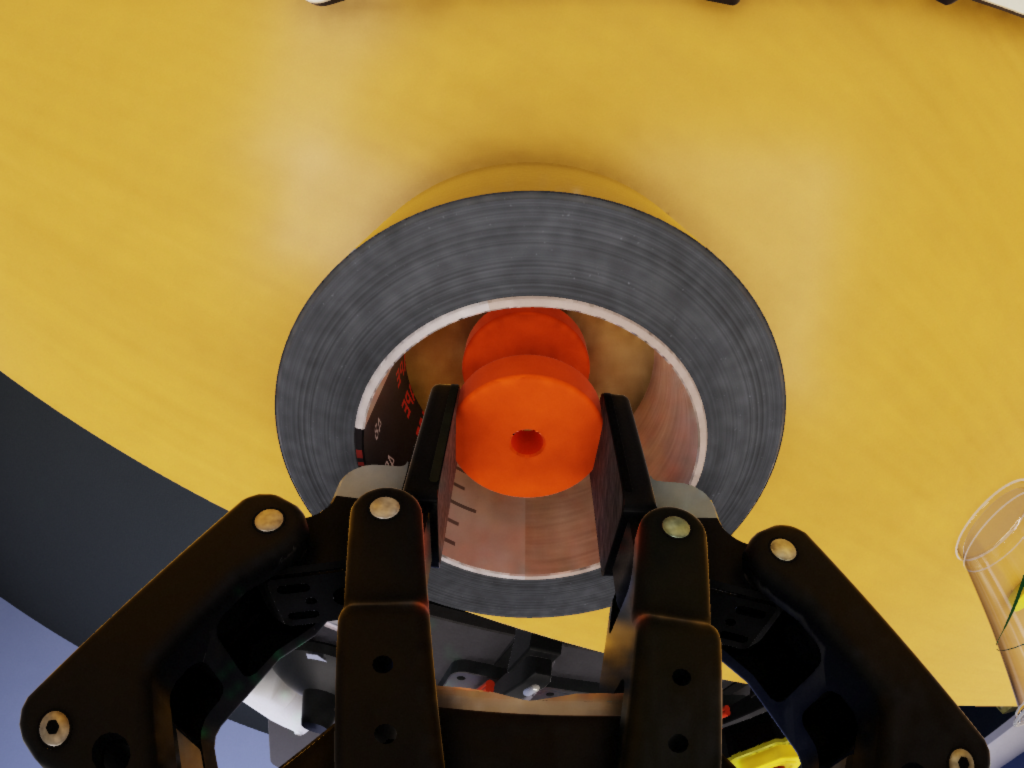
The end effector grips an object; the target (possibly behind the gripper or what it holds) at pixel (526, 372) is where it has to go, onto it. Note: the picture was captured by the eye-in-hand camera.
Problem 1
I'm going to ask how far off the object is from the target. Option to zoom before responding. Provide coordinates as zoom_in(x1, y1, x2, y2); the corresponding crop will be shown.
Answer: zoom_in(400, 230, 650, 480)
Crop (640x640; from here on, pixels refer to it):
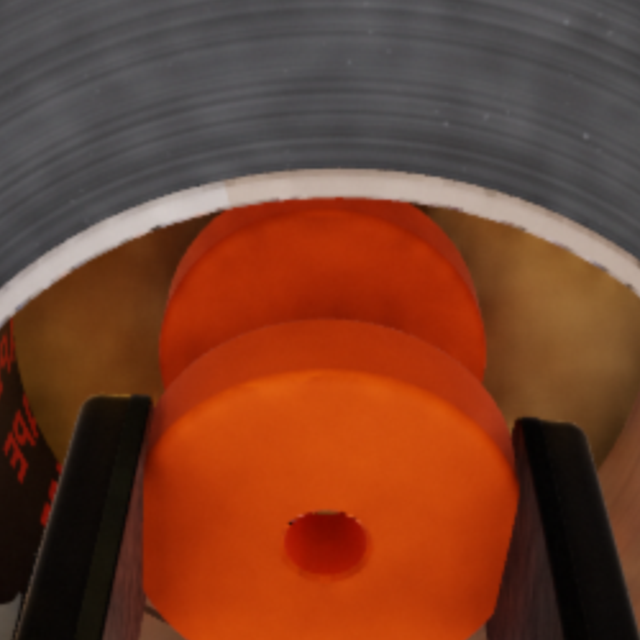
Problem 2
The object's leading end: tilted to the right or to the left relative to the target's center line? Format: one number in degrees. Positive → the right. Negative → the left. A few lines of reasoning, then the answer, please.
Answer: Leading end at (326, 480)
10 mm back along its center line: (325, 546)
If it were straight, that would be at (326, 542)
The difference has a component of 1.0 px to the left
At about 11.28 px/mm, that's 1.0 / 11.28 = 0.1 mm
Its back end leans asin(0.1 / 10) = 1° that way, so its leading end points to the right
Final answer: 1
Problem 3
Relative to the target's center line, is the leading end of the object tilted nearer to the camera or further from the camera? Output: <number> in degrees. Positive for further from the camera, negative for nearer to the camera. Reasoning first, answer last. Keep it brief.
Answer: If it were straight, the object would be seen about 34° from end-on
It's seen about 36° from end-on
Its back end leans 36 - 34 = 2° further from the camera, so its leading end points nearer to the camera
Final answer: -2
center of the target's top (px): (322, 364)
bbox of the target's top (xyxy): [158, 211, 486, 499]
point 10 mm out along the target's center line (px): (322, 411)
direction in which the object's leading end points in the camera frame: [0.03, -0.54, 0.84]
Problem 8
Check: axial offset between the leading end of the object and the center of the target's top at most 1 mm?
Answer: no
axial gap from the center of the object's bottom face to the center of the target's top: 22.5 mm
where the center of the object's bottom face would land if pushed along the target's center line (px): (325, 365)
